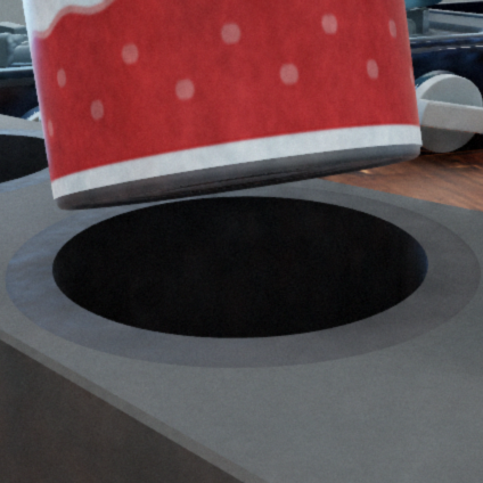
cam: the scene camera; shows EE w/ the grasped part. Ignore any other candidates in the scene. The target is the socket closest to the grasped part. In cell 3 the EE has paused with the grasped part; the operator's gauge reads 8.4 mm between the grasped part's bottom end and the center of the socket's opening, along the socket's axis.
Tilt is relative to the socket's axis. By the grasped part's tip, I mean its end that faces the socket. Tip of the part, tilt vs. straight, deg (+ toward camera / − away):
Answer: 19°
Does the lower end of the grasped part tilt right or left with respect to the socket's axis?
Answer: right
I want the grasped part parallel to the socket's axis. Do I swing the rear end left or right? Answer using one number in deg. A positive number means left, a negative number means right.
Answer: -7
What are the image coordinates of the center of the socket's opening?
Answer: (235, 251)
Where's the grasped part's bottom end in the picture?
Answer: (235, 185)
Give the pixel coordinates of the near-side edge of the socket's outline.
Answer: (237, 338)
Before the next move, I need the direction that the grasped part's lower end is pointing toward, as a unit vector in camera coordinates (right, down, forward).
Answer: [0.14, 0.99, 0.03]
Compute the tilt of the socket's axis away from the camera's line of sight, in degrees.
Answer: 68
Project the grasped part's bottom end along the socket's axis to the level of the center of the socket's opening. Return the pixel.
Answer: (236, 249)
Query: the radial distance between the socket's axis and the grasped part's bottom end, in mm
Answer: 0.5
